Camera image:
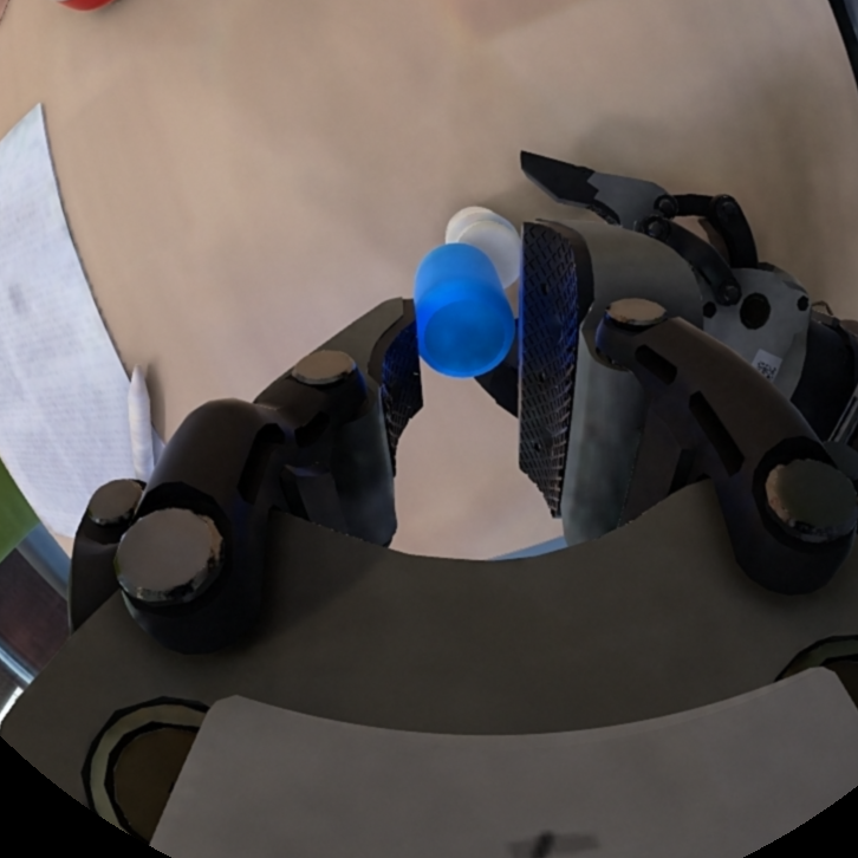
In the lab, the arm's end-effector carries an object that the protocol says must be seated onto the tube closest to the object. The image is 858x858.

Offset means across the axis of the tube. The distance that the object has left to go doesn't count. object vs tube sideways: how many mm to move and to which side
10.6 mm, right
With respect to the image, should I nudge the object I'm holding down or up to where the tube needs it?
up
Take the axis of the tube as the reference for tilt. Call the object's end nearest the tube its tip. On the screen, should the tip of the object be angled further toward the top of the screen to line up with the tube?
No
